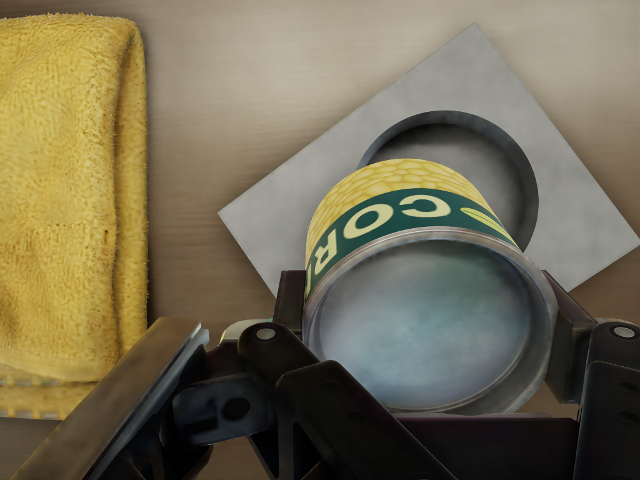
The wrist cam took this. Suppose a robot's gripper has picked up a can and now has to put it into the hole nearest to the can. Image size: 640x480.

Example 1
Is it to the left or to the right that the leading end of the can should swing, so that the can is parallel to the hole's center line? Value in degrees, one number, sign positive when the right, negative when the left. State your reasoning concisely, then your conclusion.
Leading end at (399, 247)
50 mm back along its center line: (424, 334)
If it were straight, that would be at (399, 253)
The difference has a component of 25.6 px to the right
At about 3.94 px/mm, that's 25.6 / 3.94 = 6.5 mm
Its tail end leans asin(6.5 / 50) = 7° that way, so its leading end points to the left
=> 7
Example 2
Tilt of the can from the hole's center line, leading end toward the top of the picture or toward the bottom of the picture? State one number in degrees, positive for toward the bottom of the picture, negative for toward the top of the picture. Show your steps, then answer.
Leading end at (399, 247)
50 mm back along its center line: (424, 334)
If it were straight, that would be at (399, 253)
The difference has a component of 82.8 px toward the bottom of the picture
At about 3.88 px/mm, that's 82.8 / 3.88 = 21.3 mm
Its tail end leans asin(21.3 / 50) = 25° that way, so its leading end points toward the top of the picture
=> -25
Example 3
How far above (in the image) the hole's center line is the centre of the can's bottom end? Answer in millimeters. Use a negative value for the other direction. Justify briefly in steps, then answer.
Leading end at (399, 247), hole at (441, 203)
Gap along the axis ≈ 15.4 mm
Pushed straight in, it lands at (399, 246)
Its miss has a component of 43.5 px toward the bottom of the picture
Scale that way ≈ 2.73 px/mm
Offset = 43.5 / 2.73 = 15.9 mm
=> -15.9
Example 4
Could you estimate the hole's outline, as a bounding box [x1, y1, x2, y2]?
[349, 110, 538, 295]
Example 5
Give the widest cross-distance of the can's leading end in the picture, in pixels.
189 px
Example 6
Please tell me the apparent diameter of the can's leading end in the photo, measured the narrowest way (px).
165 px
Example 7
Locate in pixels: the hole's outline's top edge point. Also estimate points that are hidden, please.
(441, 110)
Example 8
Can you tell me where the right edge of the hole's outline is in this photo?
(538, 202)
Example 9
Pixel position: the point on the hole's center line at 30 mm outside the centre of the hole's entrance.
(448, 198)
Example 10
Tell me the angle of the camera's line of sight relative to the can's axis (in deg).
28°
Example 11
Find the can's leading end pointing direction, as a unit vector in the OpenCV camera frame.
[0.00, -0.44, 0.90]
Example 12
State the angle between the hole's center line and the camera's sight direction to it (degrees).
5°
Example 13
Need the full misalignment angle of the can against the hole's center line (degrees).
26°
